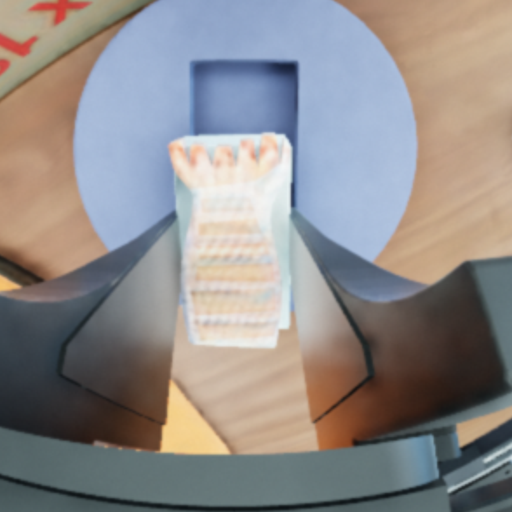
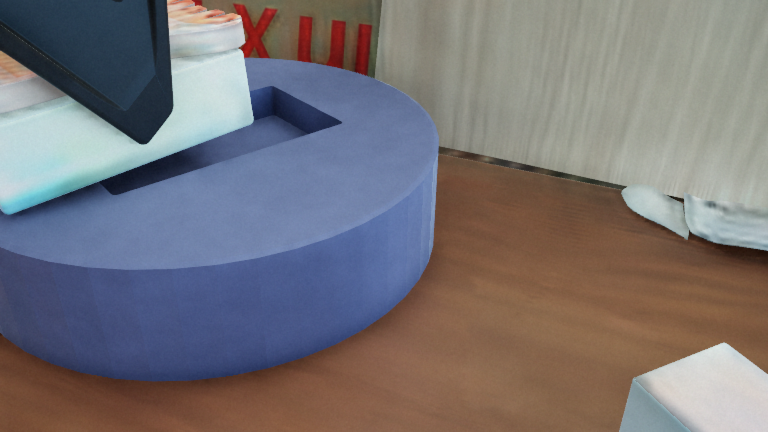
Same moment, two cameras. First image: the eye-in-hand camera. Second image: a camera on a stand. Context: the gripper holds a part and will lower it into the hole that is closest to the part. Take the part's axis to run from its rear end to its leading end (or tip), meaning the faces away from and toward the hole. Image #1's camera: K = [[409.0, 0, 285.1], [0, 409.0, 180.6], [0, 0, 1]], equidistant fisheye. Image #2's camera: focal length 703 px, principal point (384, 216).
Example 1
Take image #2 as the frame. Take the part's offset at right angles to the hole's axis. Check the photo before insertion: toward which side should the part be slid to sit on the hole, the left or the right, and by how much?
The right, 24.7 mm
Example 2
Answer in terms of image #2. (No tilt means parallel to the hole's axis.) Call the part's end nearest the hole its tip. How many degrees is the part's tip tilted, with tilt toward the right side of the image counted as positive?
4°
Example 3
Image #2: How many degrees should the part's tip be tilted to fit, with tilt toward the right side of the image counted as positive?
-4°
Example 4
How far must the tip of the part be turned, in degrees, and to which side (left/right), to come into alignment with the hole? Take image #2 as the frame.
4 degrees, left
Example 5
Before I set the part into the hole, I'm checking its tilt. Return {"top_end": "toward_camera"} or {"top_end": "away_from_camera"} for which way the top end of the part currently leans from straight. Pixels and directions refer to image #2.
{"top_end": "toward_camera"}
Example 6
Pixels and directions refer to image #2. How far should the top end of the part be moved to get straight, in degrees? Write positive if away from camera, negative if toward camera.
+2°
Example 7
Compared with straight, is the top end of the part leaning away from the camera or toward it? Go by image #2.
Toward
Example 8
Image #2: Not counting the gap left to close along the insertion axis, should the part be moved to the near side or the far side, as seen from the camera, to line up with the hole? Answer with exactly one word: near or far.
far
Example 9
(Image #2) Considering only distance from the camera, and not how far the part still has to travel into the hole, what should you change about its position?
Move it farther from the camera
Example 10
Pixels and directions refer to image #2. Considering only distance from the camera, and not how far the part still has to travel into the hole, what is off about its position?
It is too close to the camera
